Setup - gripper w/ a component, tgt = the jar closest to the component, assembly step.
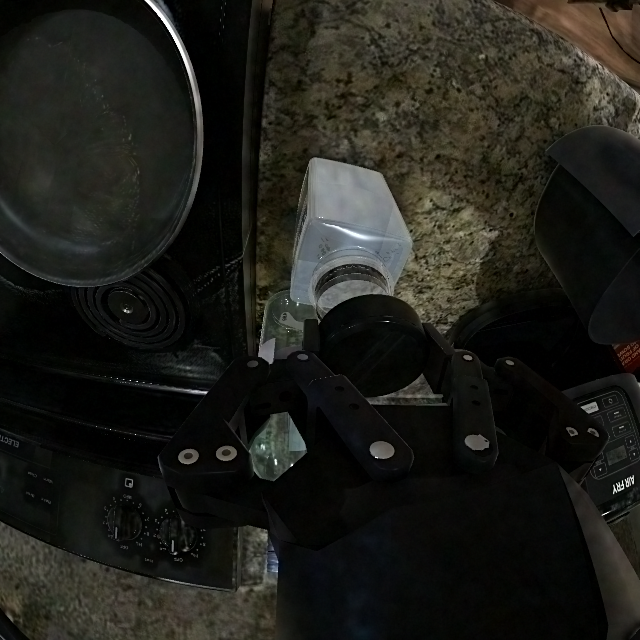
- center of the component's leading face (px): (369, 336)
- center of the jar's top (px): (353, 309)
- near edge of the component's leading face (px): (364, 293)
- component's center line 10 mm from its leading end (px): (371, 350)
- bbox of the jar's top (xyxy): [313, 278, 392, 335]
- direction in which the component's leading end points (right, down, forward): [-0.01, -0.65, 0.76]
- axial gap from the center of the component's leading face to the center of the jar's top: 34.0 mm
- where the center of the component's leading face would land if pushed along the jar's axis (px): (362, 292)

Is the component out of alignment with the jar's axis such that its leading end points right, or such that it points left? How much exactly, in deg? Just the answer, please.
1 degree left

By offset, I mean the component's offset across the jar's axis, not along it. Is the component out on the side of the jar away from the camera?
No

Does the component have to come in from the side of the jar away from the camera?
No

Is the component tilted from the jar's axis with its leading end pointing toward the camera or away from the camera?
away

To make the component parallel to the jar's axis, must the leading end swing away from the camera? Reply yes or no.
no

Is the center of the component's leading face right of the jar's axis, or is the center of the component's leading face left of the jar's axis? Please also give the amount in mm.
6.6 mm right

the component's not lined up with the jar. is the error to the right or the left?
to the right
